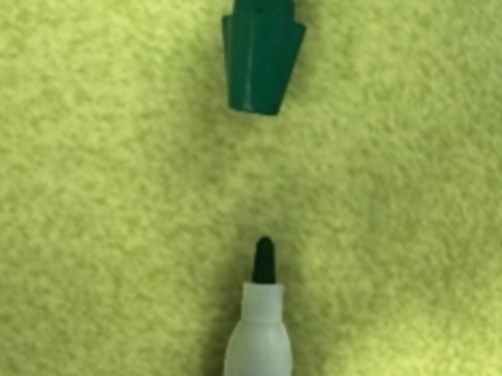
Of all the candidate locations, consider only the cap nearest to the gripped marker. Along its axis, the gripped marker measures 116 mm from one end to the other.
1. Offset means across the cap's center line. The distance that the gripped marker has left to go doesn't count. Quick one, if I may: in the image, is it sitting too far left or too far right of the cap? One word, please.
right

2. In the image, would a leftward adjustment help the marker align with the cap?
Yes

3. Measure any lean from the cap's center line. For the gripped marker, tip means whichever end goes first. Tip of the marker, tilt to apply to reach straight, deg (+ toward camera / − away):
11°

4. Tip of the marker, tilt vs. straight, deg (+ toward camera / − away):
-11°

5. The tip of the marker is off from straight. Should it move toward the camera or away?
toward

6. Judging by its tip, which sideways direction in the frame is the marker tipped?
Left

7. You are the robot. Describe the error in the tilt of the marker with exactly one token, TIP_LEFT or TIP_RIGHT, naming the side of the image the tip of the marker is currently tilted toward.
TIP_LEFT

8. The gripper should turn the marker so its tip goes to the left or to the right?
So the tip goes to the right.
